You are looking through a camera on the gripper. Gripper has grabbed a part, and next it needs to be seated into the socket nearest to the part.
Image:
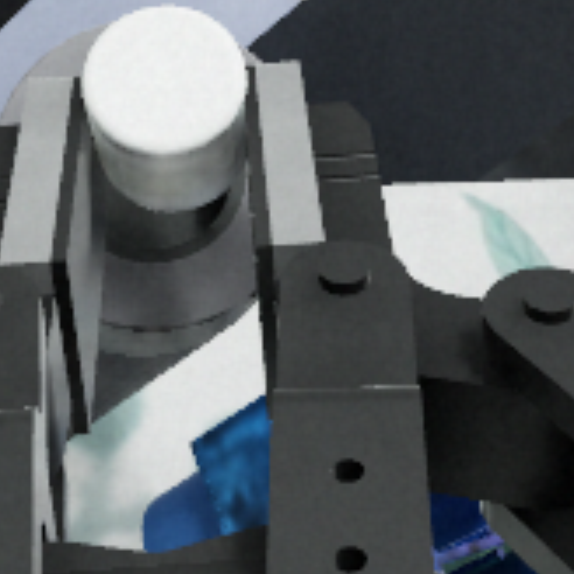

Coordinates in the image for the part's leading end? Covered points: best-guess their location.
(173, 141)

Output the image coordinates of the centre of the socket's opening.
(152, 169)

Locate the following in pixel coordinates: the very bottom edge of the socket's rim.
(150, 249)

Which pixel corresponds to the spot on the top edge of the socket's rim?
(154, 91)

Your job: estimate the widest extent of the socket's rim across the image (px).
162 px

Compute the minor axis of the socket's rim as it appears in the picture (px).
155 px

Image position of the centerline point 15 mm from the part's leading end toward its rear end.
(165, 88)

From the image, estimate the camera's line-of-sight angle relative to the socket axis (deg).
14.6°

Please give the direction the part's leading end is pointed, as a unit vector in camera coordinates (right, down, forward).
[0.00, 0.44, 0.90]

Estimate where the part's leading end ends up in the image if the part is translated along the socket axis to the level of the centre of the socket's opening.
(166, 165)

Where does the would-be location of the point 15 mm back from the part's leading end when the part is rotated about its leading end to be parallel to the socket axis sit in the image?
(184, 105)

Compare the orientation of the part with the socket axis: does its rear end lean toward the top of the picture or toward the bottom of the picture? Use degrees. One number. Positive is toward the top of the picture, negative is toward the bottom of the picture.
7.4

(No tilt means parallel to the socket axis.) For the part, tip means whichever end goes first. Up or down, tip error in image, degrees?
Down 7.4°

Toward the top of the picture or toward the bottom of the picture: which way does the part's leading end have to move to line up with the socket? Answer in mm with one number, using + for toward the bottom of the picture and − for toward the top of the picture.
0.6

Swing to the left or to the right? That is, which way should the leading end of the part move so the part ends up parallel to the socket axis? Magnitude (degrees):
left, 8.2°
